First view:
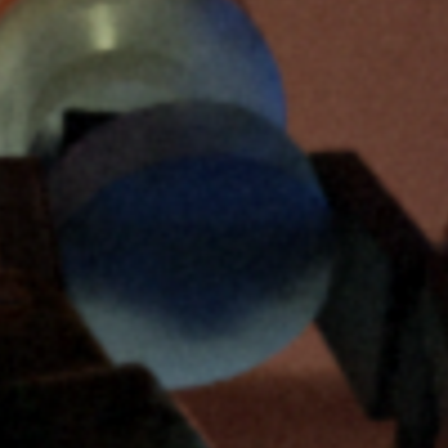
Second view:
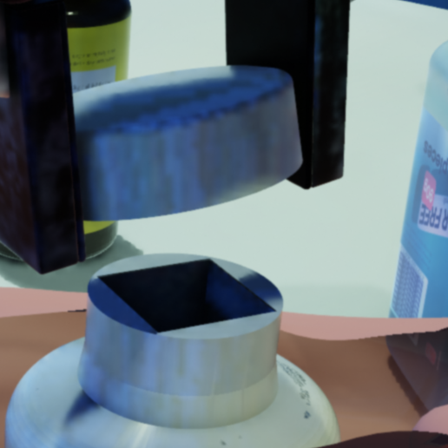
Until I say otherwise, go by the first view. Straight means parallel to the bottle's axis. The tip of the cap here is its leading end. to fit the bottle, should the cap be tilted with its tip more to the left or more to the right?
right
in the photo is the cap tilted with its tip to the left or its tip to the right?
left
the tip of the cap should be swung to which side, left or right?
right
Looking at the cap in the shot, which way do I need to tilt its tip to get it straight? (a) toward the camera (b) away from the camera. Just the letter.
b
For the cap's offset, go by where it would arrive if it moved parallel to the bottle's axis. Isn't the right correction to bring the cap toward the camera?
No
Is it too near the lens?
Yes
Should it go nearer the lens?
No
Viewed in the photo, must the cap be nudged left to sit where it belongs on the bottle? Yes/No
Yes
